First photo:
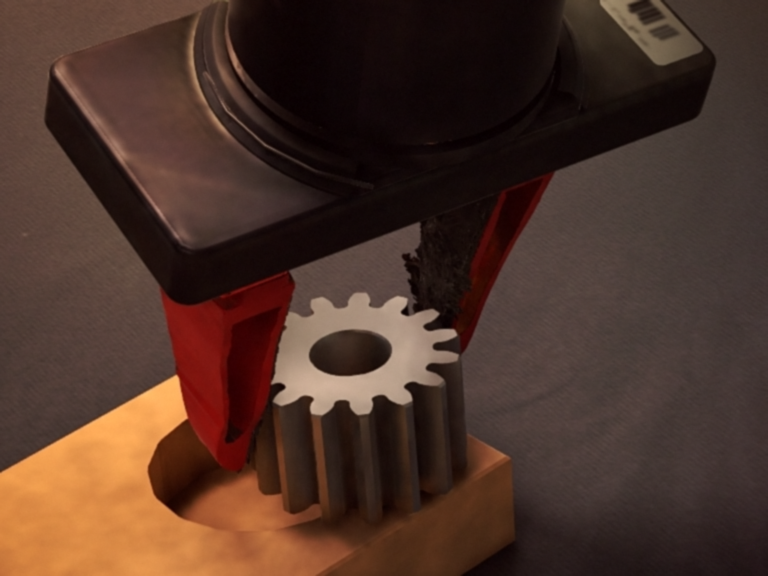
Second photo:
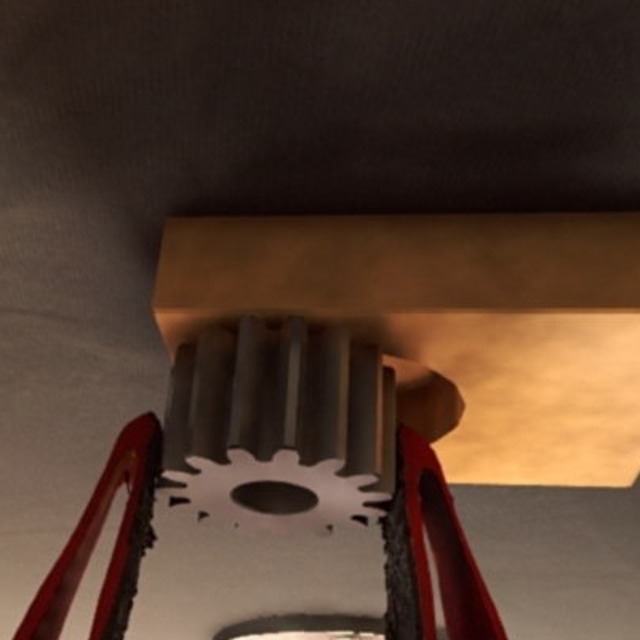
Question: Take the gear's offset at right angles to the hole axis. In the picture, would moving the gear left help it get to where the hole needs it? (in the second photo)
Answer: No
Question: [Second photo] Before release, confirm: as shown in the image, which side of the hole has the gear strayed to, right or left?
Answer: Left
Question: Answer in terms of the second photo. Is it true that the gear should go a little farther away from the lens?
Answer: Yes
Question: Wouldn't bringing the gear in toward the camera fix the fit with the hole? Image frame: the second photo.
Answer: No
